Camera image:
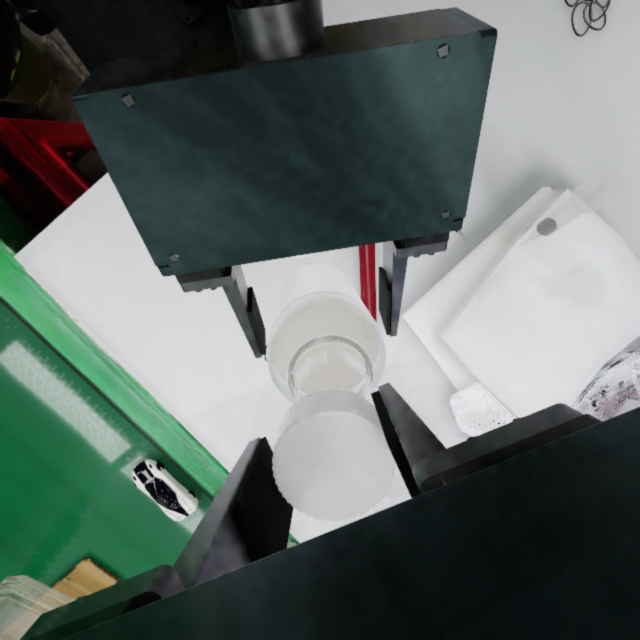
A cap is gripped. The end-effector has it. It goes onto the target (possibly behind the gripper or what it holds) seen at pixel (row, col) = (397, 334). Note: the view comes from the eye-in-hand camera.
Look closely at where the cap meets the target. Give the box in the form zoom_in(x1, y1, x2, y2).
zoom_in(220, 320, 440, 540)
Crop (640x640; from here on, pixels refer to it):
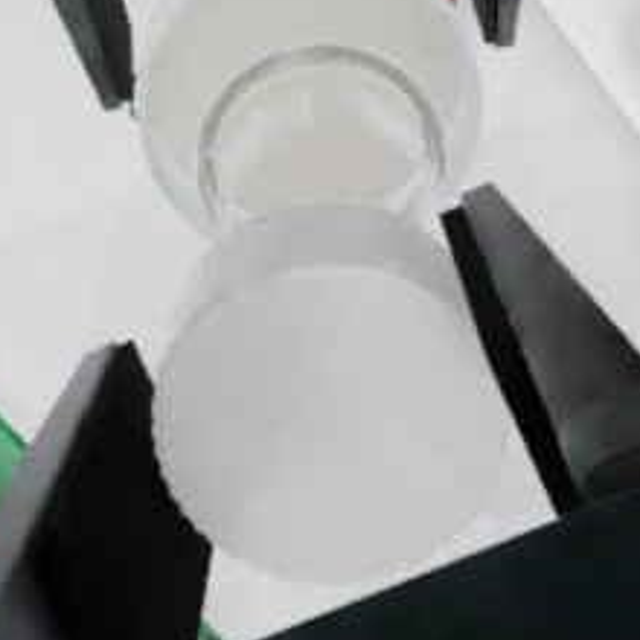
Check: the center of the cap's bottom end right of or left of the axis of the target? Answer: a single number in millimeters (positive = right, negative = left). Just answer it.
-3.2
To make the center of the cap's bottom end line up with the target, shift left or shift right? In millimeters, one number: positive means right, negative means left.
3.2
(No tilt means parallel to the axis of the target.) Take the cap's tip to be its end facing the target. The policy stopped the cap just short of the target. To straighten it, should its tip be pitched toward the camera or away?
Its tip should be pitched toward the camera.
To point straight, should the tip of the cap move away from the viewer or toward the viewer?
toward
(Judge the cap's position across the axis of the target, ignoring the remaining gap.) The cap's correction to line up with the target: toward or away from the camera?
Toward
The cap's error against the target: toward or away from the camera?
Away
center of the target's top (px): (332, 226)
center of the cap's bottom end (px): (326, 347)
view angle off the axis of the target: 27°
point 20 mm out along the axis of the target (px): (345, 298)
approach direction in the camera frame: [-0.05, -0.27, 0.96]
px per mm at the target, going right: 7.0
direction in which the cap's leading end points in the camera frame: [0.00, -0.16, 0.99]
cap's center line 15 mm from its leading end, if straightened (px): (337, 424)
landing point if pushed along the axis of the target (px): (311, 238)
